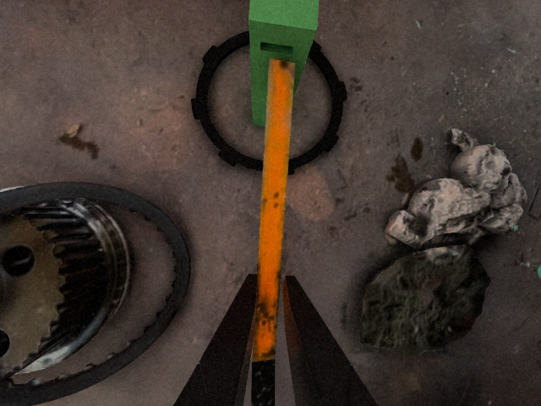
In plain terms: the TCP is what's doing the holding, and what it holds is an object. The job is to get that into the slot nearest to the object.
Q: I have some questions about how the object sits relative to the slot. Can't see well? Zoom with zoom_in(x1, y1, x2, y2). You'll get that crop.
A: zoom_in(200, 10, 360, 170)
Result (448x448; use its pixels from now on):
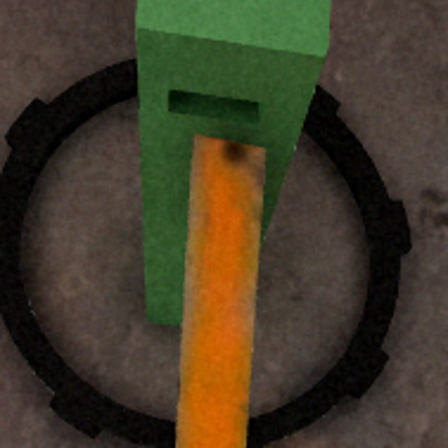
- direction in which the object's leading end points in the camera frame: [0.05, -1.00, -0.06]
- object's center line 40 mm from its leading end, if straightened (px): (213, 399)
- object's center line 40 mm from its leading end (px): (215, 407)
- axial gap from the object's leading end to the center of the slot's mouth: 3 mm
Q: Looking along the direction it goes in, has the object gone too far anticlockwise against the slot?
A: No
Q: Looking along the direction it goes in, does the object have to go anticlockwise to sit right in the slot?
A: Yes
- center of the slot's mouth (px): (215, 107)
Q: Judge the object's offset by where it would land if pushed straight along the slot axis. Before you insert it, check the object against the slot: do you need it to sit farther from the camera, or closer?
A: Closer
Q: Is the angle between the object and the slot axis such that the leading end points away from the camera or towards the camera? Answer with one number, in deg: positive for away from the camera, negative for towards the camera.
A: -6
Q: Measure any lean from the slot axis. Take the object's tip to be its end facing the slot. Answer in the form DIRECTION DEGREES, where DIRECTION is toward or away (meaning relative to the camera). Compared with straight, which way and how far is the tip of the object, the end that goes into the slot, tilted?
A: toward 6
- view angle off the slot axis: 46°
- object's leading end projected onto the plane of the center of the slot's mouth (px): (231, 124)
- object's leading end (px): (230, 142)
